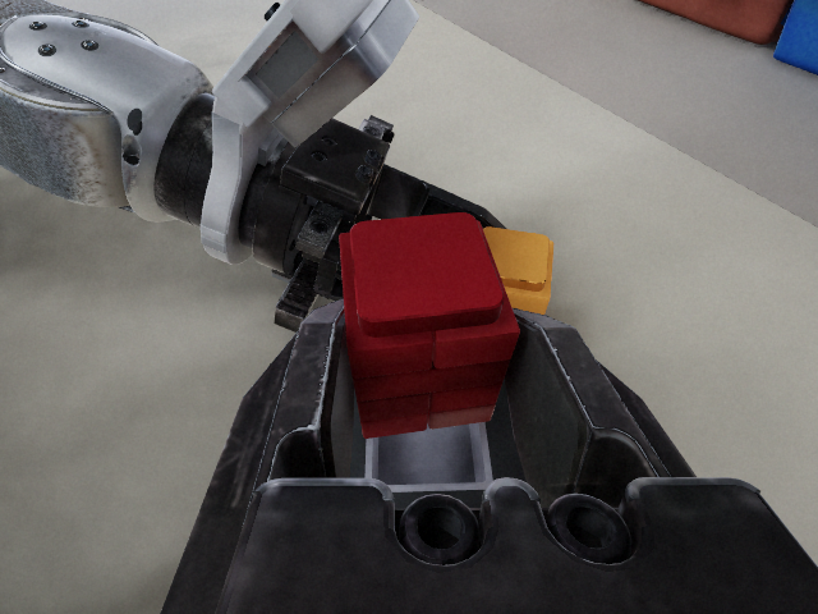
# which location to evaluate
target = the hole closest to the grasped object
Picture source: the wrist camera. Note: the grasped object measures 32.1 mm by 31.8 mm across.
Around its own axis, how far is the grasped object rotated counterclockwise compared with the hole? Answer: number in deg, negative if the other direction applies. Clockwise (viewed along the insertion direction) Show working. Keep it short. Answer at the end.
Across its lower end, its midline runs from (358, 382) to (476, 367)
Matched to the hole, that would run from (357, 376) to (477, 373)
So it's rolled about 7° counterclockwise
So: 7
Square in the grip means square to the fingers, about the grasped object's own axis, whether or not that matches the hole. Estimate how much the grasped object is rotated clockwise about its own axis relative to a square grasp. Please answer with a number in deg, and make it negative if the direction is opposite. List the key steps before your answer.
Across its lower end, its midline runs from (358, 382) to (476, 367)
Square in the fingers, that would run from (358, 375) to (477, 374)
So it's rolled about 8° counterclockwise
So: -8
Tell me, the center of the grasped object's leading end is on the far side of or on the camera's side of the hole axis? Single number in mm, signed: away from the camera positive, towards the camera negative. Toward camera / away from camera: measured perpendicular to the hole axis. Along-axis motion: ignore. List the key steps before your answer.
Lower end at (418, 375), hole at (426, 429)
Gap along the axis ≈ 29.0 mm
Pushed straight in, it lands at (418, 421)
Its miss has a component of 8.4 px away from the camera
Scale that way ≈ 3.0 px/mm
Offset = 8.4 / 3.0 = 2.8 mm
So: 2.8
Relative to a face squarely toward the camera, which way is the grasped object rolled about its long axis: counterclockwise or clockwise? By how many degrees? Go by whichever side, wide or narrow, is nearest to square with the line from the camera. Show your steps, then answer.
Across its lower end, its midline runs from (358, 382) to (476, 367)
Square to the camera, that would run from (358, 372) to (478, 377)
So it's rolled about 11° counterclockwise
So: 11° counterclockwise
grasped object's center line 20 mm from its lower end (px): (419, 331)
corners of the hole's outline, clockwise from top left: (374, 384), (473, 381), (486, 482), (371, 485)
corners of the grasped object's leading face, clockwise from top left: (353, 334), (463, 321), (491, 421), (363, 439)
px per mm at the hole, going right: 3.2
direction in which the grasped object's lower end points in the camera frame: [0.00, 0.63, 0.78]
